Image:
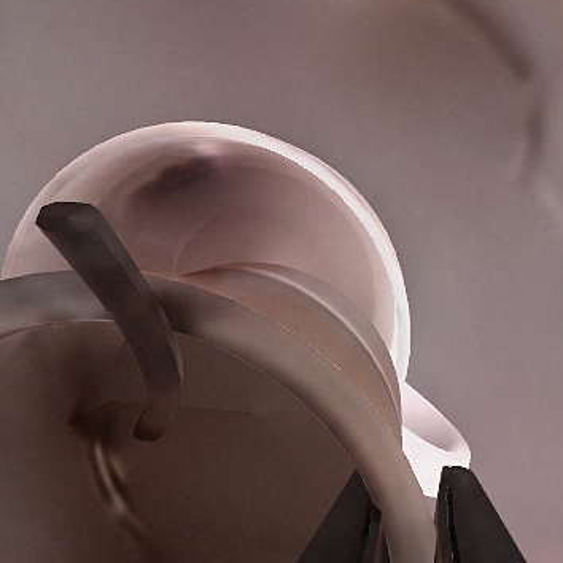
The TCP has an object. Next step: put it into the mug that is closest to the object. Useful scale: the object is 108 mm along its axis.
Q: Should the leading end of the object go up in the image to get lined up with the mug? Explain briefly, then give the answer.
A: Leading end at [253, 409], mug at [201, 334]
Gap along the axis ≈ 5.5 mm
Pushed straight in, it lands at [258, 401]
Its miss has a component of 66.4 px down in the image
Scale that way ≈ 3.93 px/mm
Offset = 66.4 / 3.93 = 16.9 mm
Final answer: yes
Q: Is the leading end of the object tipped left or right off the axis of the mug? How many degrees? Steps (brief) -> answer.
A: Leading end at [253, 409]
50 mm back along its center line: [187, 497]
If it were straight, that would be at [181, 519]
The difference has a component of 6.3 px right
At about 5.87 px/mm, that's 6.3 / 5.87 = 1.1 mm
Its tail end leans asin(1.1 / 50) = 1° that way, so its leading end points left
Final answer: left, 1°
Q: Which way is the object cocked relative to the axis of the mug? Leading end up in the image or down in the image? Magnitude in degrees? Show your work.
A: Leading end at [253, 409]
50 mm back along its center line: [187, 497]
If it were straight, that would be at [181, 519]
The difference has a component of 21.1 px up in the image
At about 5.52 px/mm, that's 21.1 / 5.52 = 3.8 mm
Its tail end leans asin(3.8 / 50) = 4° that way, so its leading end points down in the image
Final answer: down, 4°
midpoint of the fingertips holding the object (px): [407, 506]
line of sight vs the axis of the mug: 23°
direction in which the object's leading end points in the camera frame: [0.01, -0.08, 1.00]
